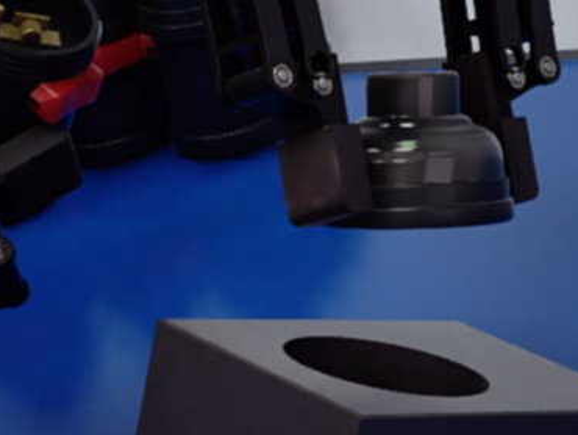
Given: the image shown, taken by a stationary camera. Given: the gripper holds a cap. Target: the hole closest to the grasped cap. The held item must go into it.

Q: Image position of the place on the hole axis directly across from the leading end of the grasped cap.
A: [414, 222]
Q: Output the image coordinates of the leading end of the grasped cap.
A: [415, 222]
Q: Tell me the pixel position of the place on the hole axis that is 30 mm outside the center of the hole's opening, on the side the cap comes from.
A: [413, 228]
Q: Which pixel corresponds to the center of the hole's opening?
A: [386, 365]
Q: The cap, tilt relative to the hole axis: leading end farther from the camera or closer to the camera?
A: Closer
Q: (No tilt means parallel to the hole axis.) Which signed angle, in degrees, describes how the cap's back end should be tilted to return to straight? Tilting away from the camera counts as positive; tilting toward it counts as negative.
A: -6°
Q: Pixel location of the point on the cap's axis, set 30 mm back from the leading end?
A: [412, 78]
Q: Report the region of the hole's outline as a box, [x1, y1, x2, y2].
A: [283, 336, 488, 397]
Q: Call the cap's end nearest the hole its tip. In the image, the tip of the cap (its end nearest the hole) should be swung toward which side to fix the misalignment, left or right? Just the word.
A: left
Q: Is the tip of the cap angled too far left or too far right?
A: Too far right
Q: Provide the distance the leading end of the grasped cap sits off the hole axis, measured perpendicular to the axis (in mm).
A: 0.8 mm
